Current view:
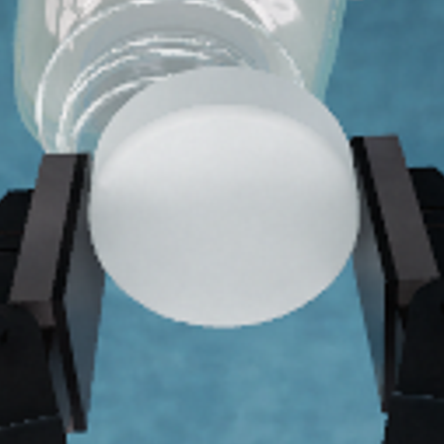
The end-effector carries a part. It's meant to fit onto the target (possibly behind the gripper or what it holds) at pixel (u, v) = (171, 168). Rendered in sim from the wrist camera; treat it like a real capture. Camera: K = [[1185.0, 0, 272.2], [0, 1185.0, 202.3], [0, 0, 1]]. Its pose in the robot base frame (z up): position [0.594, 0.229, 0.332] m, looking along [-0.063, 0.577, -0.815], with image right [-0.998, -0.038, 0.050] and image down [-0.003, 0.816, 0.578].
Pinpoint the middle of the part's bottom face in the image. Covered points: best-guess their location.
[223, 181]

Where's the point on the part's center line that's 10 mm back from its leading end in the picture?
[225, 220]

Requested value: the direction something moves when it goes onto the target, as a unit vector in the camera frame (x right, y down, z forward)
[-0.05, -0.58, 0.81]

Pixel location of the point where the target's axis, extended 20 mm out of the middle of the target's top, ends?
[168, 247]

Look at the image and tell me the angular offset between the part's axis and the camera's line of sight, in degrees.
33.5°

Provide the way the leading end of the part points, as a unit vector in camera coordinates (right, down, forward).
[-0.05, -0.57, 0.82]

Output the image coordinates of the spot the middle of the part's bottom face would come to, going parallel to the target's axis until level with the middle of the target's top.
[223, 163]

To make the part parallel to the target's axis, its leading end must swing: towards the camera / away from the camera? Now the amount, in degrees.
Towards, 0.8°

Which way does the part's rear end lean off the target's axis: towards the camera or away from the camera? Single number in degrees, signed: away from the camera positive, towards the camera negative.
-0.8

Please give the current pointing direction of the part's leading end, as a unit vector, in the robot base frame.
[0.00, 0.01, -1.00]

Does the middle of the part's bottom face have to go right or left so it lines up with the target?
Left

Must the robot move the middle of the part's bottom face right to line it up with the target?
No

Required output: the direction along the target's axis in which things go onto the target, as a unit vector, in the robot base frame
[0.00, 0.00, -1.00]

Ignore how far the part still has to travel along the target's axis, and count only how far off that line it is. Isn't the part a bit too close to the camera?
Yes

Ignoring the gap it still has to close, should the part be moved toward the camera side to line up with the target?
No

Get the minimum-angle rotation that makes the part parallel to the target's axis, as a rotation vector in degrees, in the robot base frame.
[-1, 0, 0]

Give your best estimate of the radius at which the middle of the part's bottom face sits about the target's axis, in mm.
8.0 mm
